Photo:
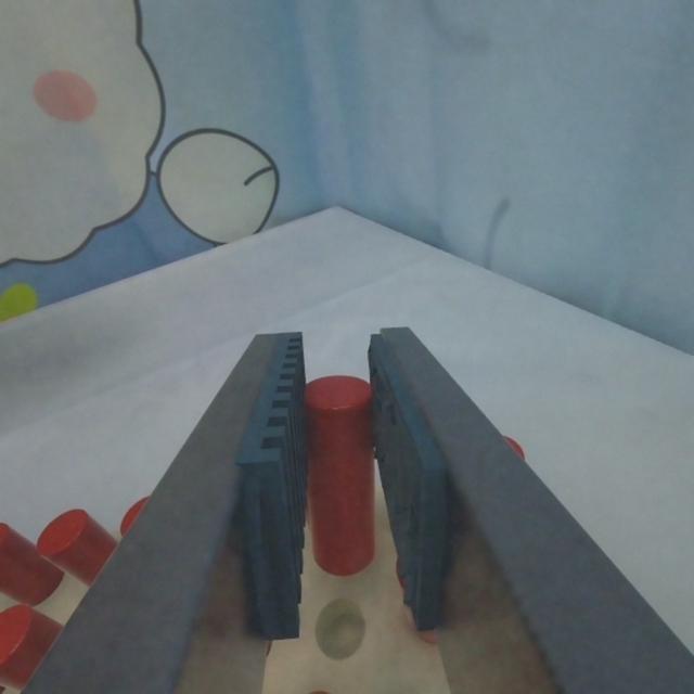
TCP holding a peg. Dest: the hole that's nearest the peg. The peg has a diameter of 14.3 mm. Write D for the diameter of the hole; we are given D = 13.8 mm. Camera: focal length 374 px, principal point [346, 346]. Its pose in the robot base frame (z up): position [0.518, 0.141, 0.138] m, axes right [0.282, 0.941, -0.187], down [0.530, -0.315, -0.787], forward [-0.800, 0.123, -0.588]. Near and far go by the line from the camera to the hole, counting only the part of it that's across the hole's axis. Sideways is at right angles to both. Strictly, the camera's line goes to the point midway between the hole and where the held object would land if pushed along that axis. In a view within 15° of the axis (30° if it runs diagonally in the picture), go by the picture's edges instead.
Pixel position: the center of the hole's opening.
[339, 626]

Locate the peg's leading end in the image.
[344, 549]

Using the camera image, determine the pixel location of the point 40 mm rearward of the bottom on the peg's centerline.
[336, 390]

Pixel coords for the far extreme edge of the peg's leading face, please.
[330, 527]

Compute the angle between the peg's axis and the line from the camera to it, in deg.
42°

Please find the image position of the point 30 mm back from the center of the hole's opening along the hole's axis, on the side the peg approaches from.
[313, 582]

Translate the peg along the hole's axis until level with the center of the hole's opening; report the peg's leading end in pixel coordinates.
[368, 608]

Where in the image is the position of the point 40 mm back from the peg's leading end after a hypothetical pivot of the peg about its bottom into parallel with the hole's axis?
[297, 435]

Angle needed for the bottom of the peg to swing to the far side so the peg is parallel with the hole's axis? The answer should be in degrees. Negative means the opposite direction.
+11

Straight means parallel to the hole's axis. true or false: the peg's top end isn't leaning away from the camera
false

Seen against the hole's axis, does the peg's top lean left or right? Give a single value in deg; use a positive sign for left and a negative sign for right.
-16

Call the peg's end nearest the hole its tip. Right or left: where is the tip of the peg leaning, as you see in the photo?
left

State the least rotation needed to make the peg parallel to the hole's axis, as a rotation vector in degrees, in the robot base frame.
[13, 14, 0]

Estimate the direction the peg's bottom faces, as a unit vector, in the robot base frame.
[0.24, -0.22, -0.94]

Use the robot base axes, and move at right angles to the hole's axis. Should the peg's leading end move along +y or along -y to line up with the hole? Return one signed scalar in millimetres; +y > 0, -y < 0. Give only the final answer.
-9.1

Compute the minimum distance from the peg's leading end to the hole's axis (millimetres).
9.2 mm
